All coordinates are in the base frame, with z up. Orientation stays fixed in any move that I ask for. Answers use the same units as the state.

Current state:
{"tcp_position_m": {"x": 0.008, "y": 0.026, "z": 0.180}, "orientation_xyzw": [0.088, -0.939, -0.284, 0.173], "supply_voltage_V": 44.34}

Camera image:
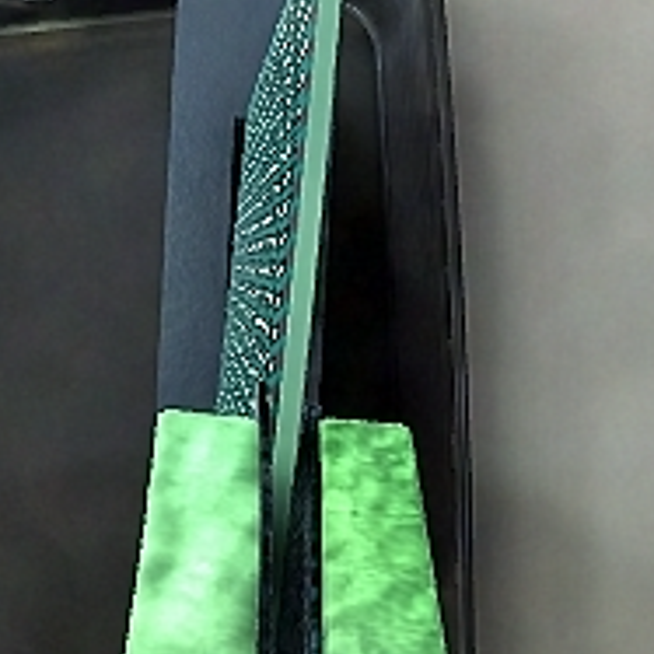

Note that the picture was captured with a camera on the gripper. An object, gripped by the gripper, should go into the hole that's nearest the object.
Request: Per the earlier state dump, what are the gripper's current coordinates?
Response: {"x": 0.008, "y": 0.026, "z": 0.180}
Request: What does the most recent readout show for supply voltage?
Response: 44.34 V
